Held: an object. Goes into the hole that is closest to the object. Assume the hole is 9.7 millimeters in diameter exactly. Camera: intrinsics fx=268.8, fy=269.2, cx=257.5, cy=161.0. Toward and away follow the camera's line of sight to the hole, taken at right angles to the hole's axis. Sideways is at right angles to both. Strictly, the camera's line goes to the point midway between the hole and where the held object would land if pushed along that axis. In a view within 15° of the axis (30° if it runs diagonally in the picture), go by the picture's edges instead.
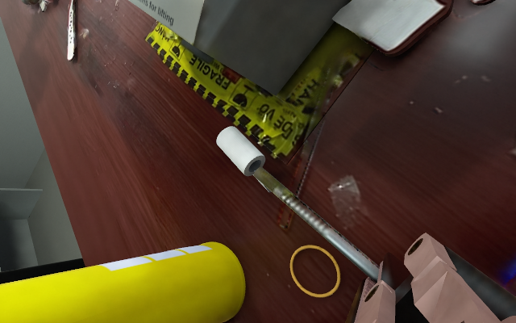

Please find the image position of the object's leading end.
(257, 171)

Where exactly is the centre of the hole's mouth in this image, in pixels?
(254, 166)

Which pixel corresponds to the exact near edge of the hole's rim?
(252, 163)

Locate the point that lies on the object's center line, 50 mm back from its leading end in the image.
(323, 227)

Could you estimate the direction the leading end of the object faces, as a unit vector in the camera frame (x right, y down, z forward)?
[-0.71, -0.59, 0.39]

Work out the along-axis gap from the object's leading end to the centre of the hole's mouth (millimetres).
4.0 mm

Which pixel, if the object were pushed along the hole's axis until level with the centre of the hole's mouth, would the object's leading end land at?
(253, 167)

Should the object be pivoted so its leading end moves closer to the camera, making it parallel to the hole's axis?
no

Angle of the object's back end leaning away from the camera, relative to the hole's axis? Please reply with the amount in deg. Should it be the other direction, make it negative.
5.0

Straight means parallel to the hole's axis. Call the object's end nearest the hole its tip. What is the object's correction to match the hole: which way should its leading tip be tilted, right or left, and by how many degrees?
Right, 5.9 degrees

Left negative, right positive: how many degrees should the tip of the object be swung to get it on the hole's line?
5.9°
